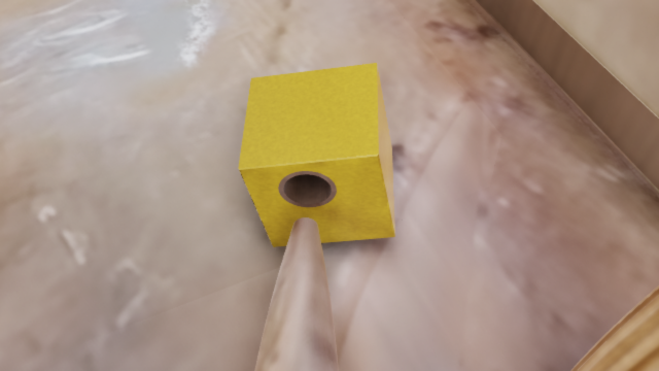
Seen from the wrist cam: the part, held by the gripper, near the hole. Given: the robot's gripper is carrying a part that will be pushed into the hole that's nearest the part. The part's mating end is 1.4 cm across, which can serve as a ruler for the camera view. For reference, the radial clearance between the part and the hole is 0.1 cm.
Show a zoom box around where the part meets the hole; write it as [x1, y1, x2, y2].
[210, 141, 440, 371]
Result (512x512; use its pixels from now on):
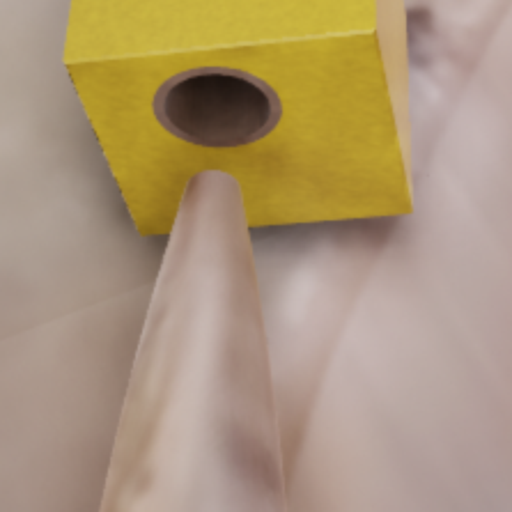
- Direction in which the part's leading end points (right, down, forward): [0.02, -0.68, 0.74]
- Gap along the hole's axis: 6.4 mm
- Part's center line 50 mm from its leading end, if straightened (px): (195,485)
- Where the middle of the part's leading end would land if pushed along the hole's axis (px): (215,147)
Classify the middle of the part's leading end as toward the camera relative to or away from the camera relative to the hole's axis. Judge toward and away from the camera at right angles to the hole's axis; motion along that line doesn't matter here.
Away
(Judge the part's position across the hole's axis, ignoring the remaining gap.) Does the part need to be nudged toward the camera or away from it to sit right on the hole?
Toward it
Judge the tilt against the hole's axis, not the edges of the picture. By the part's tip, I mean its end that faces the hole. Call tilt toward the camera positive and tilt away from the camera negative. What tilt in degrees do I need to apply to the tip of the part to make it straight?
+9°
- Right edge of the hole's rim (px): (270,111)
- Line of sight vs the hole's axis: 52°
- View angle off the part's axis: 46°
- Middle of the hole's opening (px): (217,108)
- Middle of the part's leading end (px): (213,180)
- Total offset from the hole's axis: 9.7 mm
